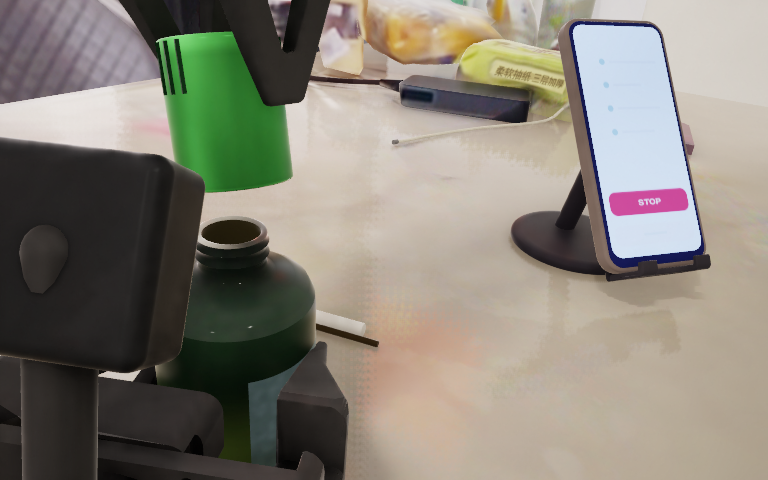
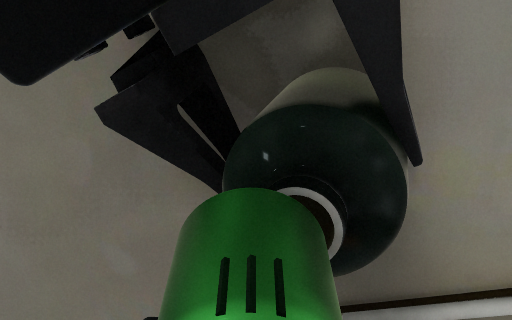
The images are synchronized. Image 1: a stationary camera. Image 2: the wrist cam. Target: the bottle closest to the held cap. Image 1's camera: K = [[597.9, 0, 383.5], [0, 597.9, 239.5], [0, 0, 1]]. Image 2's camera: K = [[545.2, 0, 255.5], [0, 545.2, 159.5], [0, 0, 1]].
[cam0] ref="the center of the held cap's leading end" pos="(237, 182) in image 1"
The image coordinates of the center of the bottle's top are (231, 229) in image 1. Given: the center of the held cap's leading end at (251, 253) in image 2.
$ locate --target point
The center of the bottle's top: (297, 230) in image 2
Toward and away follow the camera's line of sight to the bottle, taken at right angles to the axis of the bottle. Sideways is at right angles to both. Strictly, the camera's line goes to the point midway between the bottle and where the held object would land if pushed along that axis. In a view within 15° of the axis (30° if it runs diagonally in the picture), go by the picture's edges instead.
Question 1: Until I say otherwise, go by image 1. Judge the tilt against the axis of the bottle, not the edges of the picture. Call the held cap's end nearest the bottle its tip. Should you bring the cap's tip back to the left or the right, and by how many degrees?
The left, 5°

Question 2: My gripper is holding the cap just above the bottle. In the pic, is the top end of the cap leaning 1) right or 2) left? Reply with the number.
2

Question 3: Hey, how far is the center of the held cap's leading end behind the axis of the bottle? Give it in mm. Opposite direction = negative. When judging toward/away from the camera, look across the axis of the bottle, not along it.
-7.8

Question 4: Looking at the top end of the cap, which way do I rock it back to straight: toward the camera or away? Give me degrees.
Toward the camera, 14°
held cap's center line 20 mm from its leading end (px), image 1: (228, 120)
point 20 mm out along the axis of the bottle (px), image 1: (228, 176)
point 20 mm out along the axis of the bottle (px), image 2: (282, 266)
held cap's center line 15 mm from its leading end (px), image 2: (250, 292)
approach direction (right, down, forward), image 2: [0.24, -0.31, 0.92]
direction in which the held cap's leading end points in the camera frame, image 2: [0.00, -0.40, 0.91]
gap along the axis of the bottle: 21.1 mm
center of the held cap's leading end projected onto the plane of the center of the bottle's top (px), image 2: (270, 218)
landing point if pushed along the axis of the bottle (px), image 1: (239, 239)

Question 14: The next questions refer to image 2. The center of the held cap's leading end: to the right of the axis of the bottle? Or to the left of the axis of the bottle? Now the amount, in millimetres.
8.2 mm left

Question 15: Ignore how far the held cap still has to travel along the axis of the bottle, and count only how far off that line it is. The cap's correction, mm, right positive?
8.2 mm
